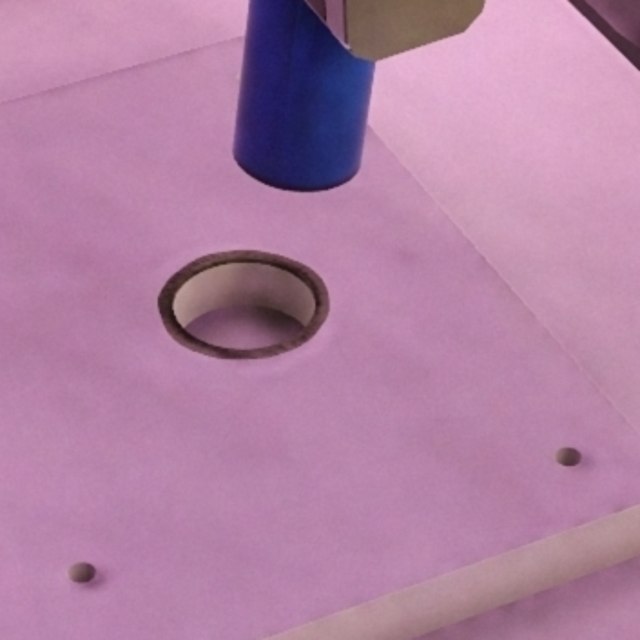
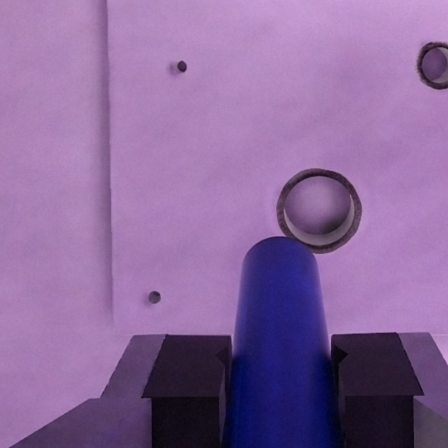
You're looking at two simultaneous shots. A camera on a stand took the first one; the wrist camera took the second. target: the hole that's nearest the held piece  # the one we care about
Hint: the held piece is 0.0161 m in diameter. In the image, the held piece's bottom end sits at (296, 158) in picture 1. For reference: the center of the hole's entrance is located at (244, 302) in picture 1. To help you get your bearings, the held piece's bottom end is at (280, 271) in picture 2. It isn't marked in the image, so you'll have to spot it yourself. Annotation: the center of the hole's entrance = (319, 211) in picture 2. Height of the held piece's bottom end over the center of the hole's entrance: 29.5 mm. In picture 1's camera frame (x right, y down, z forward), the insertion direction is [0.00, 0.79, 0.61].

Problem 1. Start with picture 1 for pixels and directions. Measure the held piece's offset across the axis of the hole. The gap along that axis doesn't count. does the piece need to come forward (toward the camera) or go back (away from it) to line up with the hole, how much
back, 8.1 mm
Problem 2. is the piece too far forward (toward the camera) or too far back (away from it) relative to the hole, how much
too far forward, 8.1 mm
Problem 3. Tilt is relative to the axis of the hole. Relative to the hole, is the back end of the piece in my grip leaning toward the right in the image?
Yes
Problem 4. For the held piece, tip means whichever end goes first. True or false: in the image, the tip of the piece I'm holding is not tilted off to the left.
False
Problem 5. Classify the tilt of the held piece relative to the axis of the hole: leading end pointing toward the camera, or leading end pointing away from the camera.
toward
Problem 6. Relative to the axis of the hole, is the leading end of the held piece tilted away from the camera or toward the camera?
toward
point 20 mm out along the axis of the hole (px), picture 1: (242, 180)
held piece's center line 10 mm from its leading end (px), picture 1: (305, 88)
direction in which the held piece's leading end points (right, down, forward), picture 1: [-0.10, 0.82, 0.56]
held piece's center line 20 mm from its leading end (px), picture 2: (280, 337)
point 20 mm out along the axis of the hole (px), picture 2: (325, 240)
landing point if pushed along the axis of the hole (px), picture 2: (280, 221)
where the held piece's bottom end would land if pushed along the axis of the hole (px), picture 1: (296, 342)
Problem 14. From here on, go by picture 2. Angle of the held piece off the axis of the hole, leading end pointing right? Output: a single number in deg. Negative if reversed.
0
